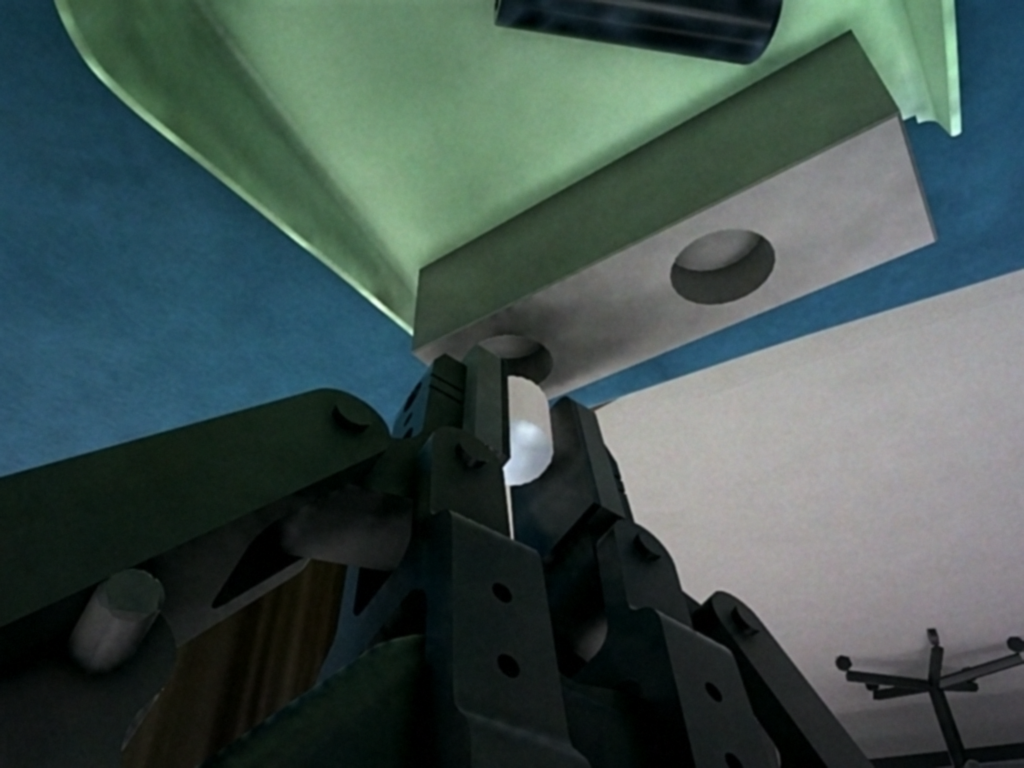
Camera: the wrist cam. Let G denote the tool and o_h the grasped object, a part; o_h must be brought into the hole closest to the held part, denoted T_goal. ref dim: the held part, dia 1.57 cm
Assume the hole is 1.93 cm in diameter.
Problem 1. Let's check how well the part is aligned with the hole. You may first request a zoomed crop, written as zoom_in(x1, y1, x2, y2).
zoom_in(360, 330, 630, 600)
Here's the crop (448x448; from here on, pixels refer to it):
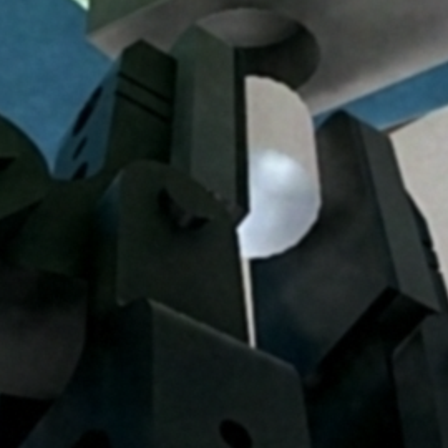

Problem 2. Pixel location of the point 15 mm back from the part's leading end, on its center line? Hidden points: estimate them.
(251, 198)

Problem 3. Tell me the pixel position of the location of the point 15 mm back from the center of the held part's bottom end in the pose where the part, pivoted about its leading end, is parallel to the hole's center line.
(251, 233)

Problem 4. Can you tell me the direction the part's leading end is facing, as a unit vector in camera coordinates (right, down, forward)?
[-0.01, -0.49, 0.87]

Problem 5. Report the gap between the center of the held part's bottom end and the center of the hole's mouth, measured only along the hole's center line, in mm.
12.3 mm

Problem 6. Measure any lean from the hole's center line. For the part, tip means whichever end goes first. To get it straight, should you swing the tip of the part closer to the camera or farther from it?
closer

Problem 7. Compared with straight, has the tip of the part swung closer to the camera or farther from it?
farther

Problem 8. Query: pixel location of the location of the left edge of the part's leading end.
(186, 131)

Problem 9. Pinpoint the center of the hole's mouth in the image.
(247, 57)

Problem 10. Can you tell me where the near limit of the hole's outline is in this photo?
(246, 8)

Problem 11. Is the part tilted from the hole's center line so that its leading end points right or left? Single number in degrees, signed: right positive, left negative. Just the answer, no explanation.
0

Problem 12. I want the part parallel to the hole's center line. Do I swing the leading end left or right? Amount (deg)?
0°

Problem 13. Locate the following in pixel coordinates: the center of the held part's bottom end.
(249, 130)

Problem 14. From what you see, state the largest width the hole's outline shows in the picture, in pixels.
148 px

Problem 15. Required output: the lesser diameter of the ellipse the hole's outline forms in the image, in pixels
93 px

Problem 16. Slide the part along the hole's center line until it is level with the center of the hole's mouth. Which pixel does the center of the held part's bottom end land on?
(248, 54)
